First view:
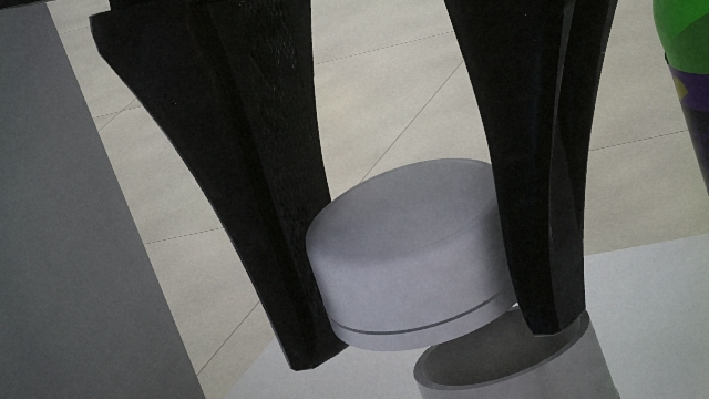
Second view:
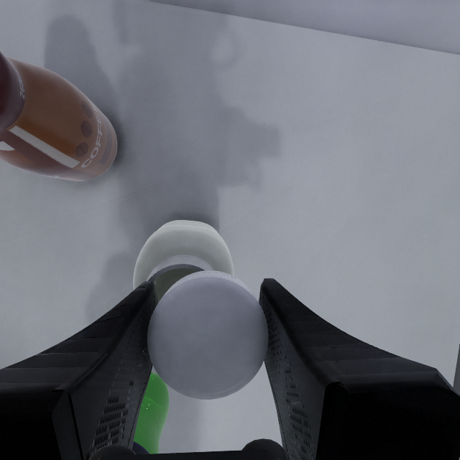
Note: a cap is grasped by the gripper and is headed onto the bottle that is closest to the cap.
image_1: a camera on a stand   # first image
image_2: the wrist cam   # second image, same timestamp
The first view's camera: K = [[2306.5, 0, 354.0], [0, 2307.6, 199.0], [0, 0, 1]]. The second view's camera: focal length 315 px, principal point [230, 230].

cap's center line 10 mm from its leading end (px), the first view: [417, 244]
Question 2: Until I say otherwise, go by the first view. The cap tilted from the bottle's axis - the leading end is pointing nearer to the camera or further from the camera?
further
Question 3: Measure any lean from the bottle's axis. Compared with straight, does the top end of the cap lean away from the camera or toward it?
toward
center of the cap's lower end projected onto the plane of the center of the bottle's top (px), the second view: [207, 313]
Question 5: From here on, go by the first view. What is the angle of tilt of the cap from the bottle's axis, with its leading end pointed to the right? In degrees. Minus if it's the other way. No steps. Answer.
-1.2
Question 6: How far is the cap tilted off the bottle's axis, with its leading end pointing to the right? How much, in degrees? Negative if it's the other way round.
-1.2
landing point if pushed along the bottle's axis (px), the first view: [453, 346]
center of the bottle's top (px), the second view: [182, 305]
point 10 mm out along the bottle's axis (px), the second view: [181, 314]
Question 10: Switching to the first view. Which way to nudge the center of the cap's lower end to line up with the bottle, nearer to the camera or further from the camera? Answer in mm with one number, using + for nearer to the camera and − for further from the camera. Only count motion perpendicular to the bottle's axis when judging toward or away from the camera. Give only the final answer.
+7
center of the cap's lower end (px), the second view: [209, 323]
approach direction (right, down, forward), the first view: [0.33, 0.90, 0.29]
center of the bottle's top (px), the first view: [501, 344]
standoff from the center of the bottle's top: 11 mm
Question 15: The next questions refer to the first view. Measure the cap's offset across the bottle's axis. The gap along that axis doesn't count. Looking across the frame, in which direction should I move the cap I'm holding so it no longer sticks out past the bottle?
To the right.
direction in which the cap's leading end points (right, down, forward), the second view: [-0.05, 0.03, 1.00]
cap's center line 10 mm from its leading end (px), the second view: [208, 331]
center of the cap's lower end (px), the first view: [433, 291]
